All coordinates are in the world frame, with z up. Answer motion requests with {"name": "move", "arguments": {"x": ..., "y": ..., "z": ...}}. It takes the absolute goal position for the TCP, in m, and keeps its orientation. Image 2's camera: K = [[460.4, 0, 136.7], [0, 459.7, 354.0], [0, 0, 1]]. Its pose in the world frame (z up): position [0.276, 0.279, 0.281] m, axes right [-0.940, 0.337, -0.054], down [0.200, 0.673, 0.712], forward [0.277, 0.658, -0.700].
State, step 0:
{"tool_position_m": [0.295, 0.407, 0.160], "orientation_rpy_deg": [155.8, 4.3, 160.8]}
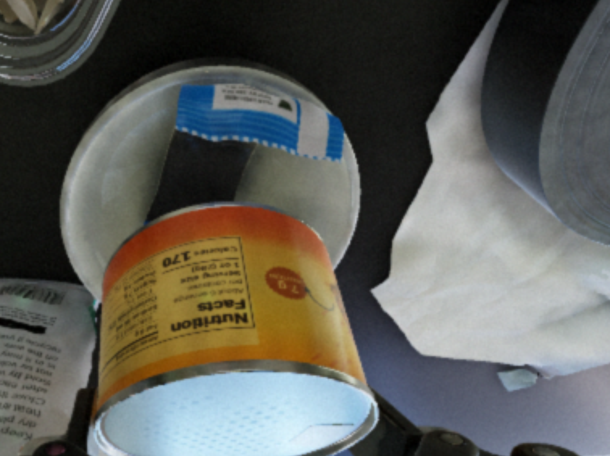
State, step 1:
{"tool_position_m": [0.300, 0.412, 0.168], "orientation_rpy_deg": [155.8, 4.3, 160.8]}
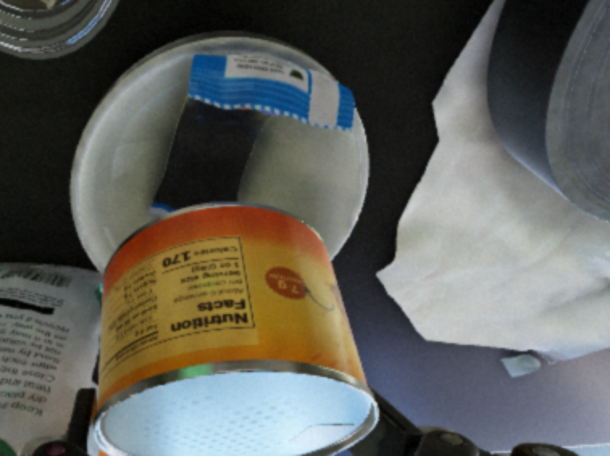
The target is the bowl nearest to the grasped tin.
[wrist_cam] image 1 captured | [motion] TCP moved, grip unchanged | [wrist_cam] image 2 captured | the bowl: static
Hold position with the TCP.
{"name": "move", "arguments": {"x": 0.300, "y": 0.412, "z": 0.168}}
